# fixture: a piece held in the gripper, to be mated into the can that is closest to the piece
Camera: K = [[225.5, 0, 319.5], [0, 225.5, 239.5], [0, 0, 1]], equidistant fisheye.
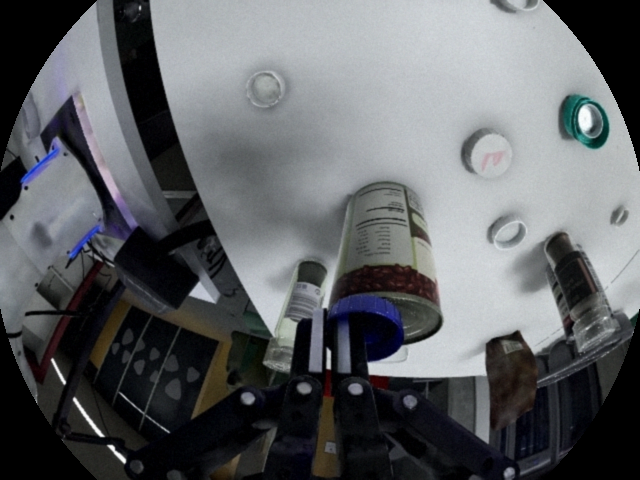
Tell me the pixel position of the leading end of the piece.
(364, 322)
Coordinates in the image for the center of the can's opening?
(383, 327)
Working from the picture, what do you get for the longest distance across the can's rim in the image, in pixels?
116 px
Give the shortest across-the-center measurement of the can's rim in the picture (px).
48 px
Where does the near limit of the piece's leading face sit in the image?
(364, 293)
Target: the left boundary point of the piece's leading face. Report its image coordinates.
(326, 319)
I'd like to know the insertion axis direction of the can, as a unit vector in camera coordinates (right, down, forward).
[0.20, -0.70, 0.68]
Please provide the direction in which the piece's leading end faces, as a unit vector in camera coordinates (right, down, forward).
[0.22, -0.43, 0.87]
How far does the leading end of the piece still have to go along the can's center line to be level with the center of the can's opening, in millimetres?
8 mm
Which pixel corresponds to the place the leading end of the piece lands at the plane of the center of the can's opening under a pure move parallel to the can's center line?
(365, 308)
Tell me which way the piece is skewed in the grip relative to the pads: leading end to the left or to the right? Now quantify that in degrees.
Can't tell exactly from this view: probably between 6° right and 37° right. I'd look again from closer, or from another side.
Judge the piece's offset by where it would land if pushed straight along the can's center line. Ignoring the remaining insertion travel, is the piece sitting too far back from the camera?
No.
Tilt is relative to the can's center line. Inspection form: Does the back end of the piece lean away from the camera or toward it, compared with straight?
The back end leans 19° toward the camera.
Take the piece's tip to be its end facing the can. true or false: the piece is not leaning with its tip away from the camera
false
